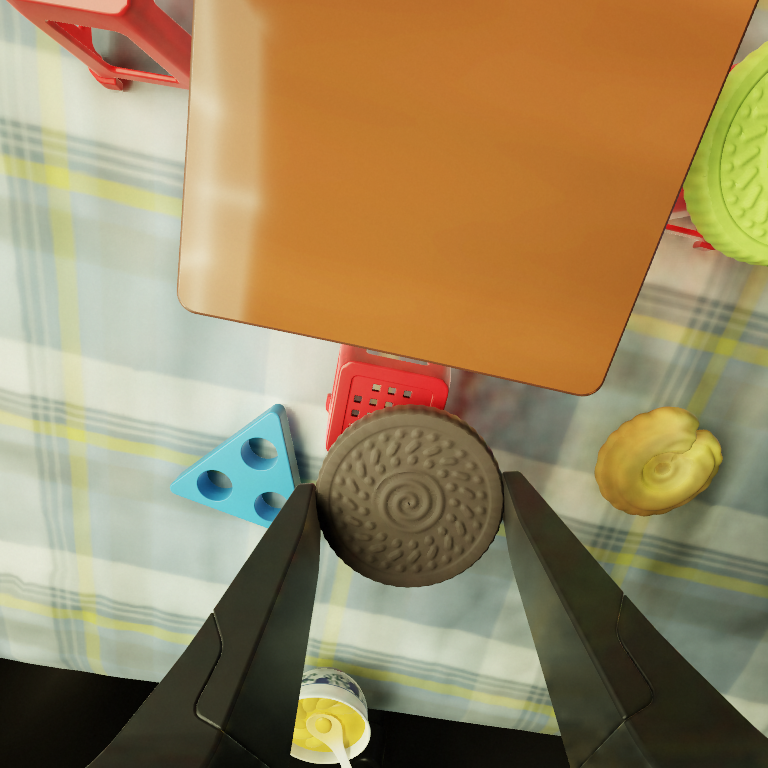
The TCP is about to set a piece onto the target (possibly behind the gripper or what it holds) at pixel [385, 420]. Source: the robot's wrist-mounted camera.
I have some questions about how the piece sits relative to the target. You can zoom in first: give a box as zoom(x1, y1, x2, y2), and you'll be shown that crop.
zoom(230, 250, 620, 640)
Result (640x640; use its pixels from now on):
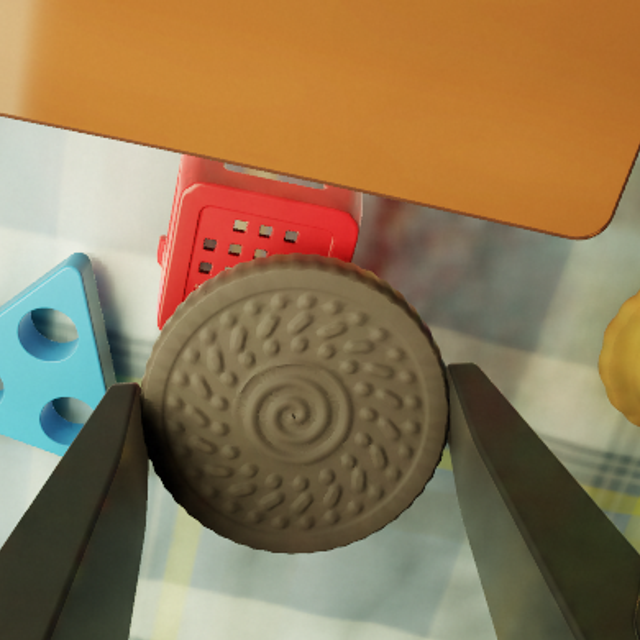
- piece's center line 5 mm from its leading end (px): (293, 406)
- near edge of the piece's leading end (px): (295, 248)
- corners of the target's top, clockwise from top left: (180, 175), (367, 213), (323, 374), (151, 340)
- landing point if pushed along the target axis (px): (292, 371)
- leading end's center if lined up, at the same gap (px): (254, 297)
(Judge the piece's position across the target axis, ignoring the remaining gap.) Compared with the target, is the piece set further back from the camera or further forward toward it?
Further back
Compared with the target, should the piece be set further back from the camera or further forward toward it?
Further forward
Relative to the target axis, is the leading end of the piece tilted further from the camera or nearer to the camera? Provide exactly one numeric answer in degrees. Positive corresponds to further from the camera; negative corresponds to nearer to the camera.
9
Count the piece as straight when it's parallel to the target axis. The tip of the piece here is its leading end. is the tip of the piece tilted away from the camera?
yes
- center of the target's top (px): (255, 279)
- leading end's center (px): (293, 393)
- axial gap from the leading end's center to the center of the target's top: 6.5 mm
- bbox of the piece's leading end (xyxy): [148, 250, 441, 525]
